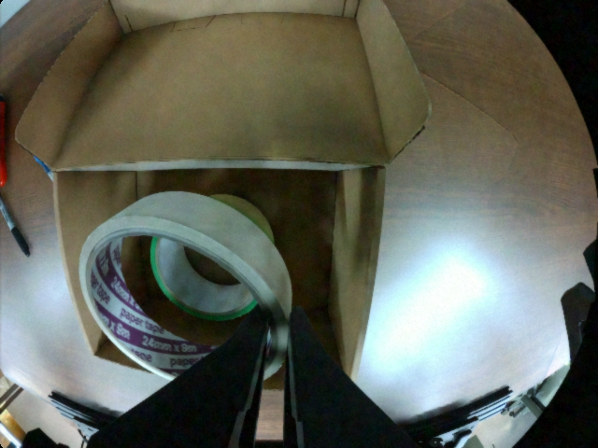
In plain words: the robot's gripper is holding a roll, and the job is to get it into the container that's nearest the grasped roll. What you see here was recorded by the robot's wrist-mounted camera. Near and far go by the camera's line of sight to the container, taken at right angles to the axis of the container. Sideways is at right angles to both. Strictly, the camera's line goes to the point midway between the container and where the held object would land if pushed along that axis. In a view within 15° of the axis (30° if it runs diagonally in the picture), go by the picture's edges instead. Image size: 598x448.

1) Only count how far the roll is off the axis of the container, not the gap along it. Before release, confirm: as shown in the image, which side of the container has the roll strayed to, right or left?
Right

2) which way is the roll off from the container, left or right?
right

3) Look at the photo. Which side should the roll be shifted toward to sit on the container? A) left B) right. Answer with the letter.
A

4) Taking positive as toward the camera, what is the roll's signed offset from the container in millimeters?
+13.2 mm

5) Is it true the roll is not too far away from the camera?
Yes

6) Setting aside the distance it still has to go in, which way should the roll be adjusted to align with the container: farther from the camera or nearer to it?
Farther

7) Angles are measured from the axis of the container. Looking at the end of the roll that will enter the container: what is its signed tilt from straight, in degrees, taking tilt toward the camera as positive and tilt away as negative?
10°

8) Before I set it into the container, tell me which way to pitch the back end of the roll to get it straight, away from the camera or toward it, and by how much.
Toward the camera by 10°
